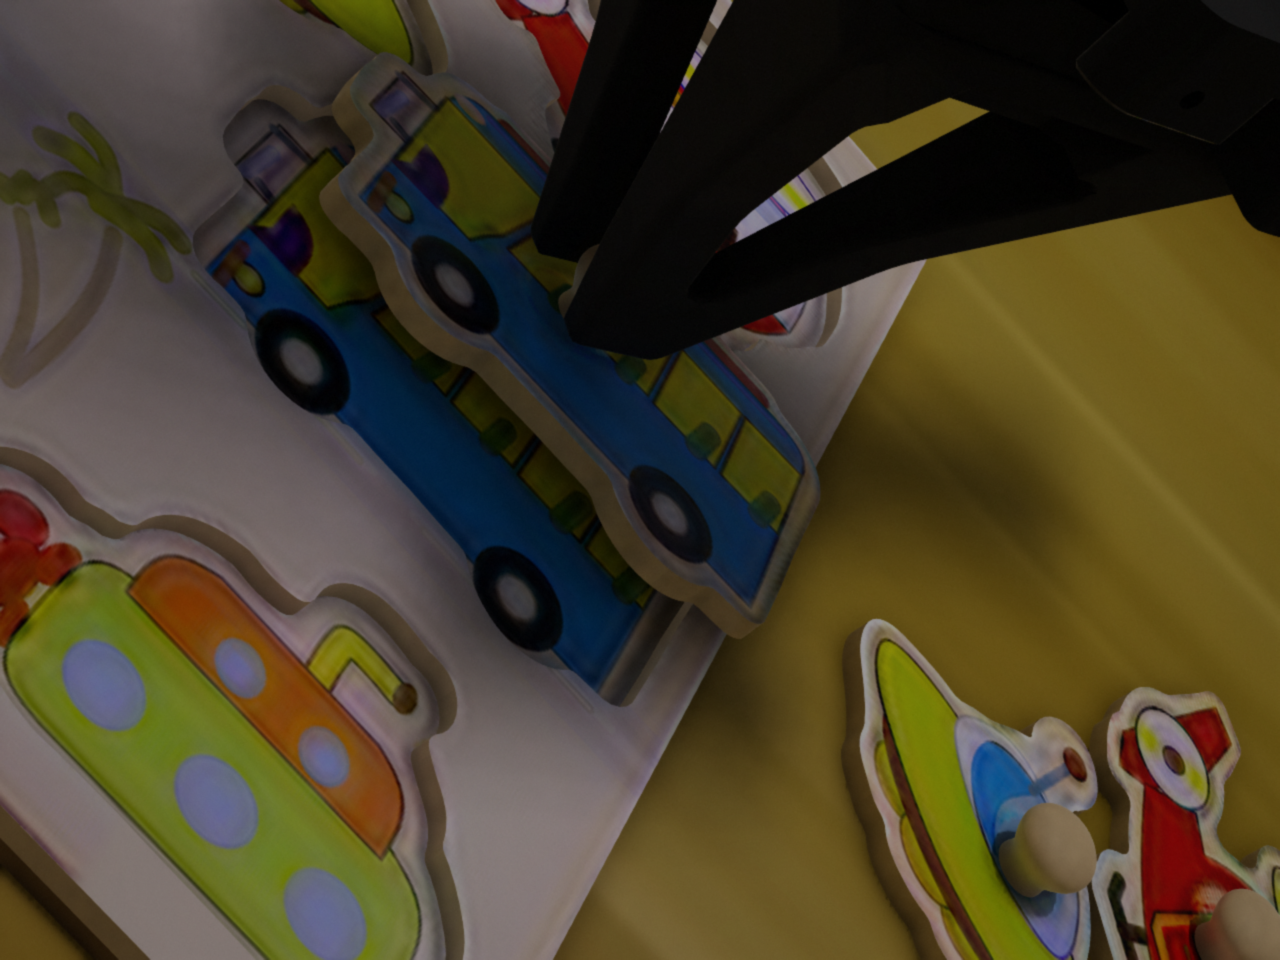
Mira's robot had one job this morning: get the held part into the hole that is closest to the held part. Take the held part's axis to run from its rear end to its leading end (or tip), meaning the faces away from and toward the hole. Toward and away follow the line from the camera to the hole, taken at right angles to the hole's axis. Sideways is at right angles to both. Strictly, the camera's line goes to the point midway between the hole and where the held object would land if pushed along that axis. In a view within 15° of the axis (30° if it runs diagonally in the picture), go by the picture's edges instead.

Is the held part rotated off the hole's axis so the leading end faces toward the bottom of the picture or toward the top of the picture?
down
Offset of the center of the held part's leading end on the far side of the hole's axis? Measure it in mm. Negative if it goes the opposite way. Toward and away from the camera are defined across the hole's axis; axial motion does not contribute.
15.4
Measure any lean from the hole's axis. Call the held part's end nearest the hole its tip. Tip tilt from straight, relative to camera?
6° toward the camera.
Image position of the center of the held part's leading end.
x=558, y=336
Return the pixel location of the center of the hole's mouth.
x=458, y=375
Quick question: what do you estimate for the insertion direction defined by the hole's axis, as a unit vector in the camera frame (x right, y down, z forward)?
[-0.67, 0.48, 0.56]
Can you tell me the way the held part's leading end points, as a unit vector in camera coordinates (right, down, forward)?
[-0.69, 0.55, 0.47]
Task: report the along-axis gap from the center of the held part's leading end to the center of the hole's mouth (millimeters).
4.2 mm
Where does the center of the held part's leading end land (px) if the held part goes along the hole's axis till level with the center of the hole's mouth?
x=535, y=353
